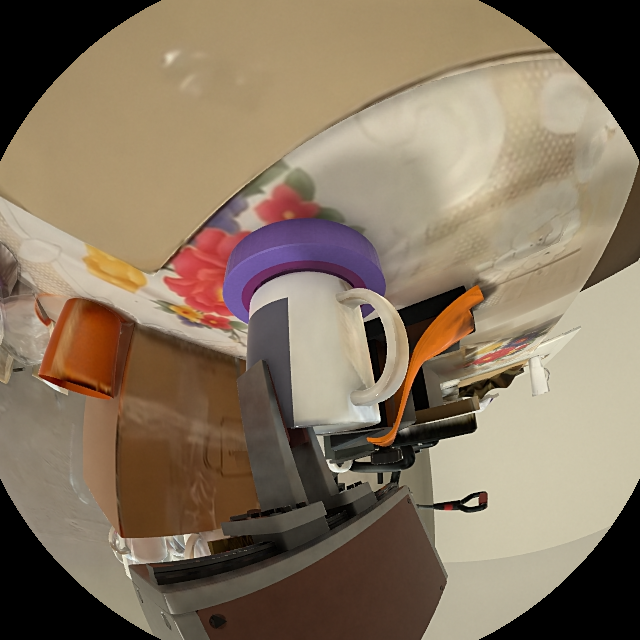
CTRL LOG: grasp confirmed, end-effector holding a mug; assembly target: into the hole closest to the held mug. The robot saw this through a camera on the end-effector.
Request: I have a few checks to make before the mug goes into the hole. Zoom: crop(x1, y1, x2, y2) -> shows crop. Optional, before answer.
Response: crop(160, 240, 420, 500)
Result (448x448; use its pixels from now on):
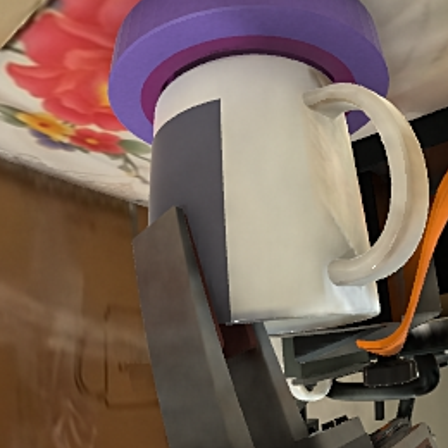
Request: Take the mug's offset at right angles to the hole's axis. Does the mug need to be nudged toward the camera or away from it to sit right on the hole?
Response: Away from it
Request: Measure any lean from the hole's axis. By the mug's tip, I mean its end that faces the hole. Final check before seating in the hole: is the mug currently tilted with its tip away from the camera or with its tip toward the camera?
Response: It is tilted with its tip 2° away from the camera.
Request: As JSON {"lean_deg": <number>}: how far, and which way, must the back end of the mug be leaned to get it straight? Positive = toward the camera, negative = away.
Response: {"lean_deg": -2}
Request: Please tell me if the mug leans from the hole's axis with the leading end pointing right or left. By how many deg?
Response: 1° left
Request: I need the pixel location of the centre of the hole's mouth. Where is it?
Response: (249, 106)
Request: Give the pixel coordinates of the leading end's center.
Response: (248, 108)
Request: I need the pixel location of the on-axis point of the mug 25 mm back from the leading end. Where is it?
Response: (252, 158)
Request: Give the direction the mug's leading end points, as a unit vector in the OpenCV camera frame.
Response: [-0.09, -0.87, 0.49]
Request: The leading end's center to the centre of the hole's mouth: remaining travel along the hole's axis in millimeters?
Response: 3.1 mm
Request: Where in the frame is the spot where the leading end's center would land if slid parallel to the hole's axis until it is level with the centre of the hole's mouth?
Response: (247, 102)
